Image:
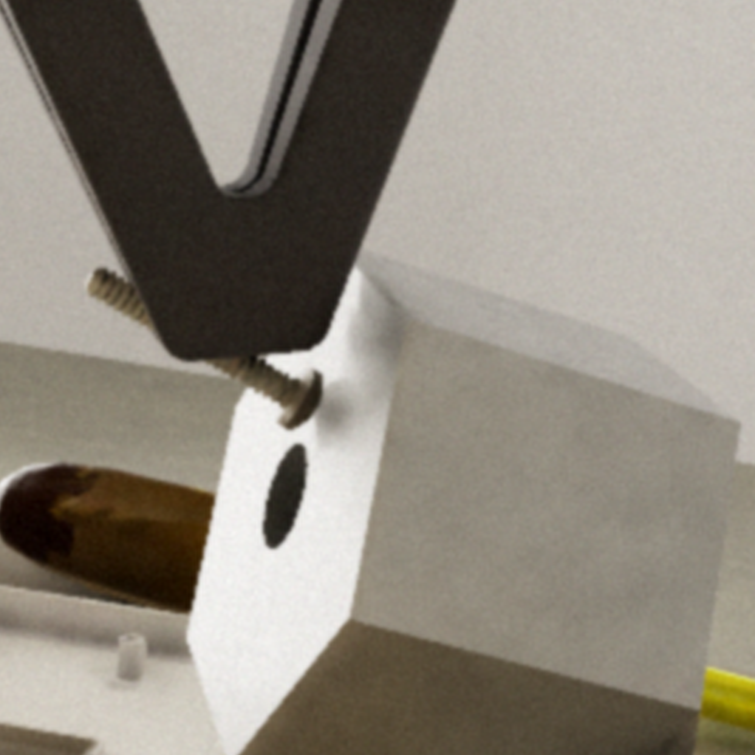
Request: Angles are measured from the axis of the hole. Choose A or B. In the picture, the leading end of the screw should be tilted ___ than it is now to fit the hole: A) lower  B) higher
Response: B

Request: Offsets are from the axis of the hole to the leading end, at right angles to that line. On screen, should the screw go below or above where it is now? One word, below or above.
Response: below

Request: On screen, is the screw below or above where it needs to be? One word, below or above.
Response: above

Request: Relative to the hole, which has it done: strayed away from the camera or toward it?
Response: toward

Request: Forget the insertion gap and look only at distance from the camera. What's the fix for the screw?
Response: Move it away from the camera.

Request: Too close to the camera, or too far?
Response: Too close.
